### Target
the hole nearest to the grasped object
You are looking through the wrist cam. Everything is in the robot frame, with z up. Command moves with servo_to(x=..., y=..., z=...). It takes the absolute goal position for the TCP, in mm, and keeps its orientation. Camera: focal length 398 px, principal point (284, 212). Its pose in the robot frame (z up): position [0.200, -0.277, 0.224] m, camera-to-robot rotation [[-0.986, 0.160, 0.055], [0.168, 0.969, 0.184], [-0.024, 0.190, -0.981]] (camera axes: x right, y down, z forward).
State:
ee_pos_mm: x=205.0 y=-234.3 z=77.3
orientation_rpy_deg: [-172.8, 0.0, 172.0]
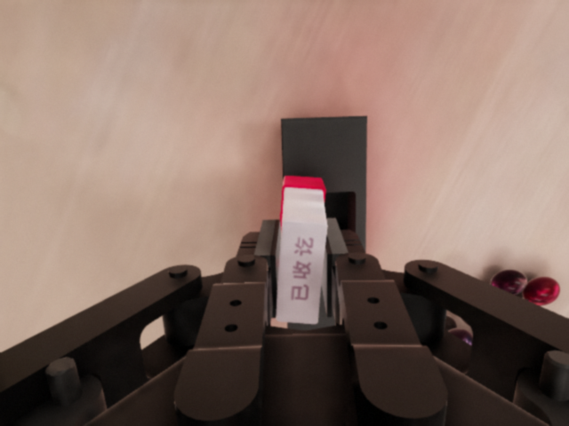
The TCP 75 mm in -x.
servo_to(x=130.0, y=-234.3, z=77.3)
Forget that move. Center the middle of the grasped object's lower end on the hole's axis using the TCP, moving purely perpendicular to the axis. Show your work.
Now at x=205.0 y=-234.3 z=77.3
Move by x=-15.0 y=11.7 z=0.0
x: 205.0 - 15.0 = 190.0
y: -234.3 + 11.7 = -222.6
z: 77.3 + 0.0 = 77.3
So: servo_to(x=190.0, y=-222.6, z=77.3)
